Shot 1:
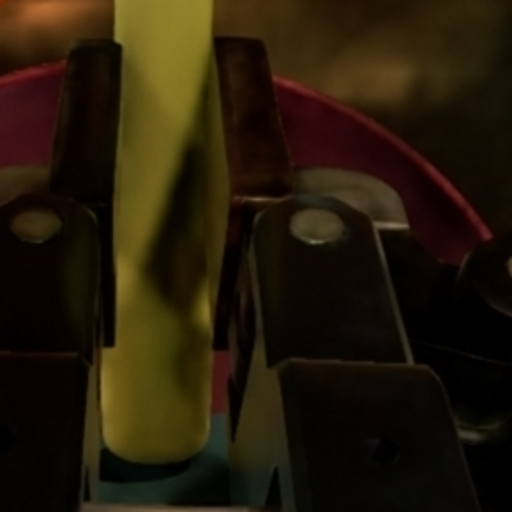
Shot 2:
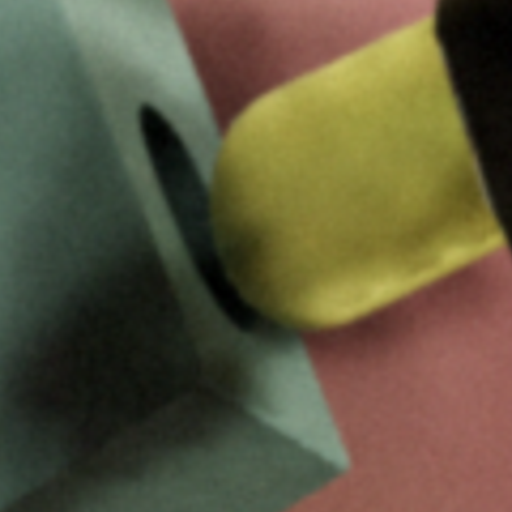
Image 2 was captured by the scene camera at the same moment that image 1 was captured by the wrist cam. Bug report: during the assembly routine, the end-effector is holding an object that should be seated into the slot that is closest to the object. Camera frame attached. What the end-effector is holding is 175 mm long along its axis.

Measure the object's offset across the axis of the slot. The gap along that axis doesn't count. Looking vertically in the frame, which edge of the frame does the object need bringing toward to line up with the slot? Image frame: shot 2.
The top edge

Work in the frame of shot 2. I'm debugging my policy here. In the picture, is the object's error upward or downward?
Downward

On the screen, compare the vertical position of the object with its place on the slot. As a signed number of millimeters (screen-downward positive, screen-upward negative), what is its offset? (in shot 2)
+3.0 mm

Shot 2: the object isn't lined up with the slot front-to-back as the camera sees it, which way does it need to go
back, away from the camera

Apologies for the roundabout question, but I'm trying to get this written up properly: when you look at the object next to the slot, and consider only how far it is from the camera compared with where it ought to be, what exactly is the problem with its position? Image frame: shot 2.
It's too close to the camera

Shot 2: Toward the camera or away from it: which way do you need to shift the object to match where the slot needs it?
Away

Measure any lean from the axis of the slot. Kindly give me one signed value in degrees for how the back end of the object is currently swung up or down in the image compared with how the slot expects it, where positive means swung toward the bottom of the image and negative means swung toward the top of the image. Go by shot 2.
+7°

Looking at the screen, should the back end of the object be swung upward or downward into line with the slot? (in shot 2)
upward
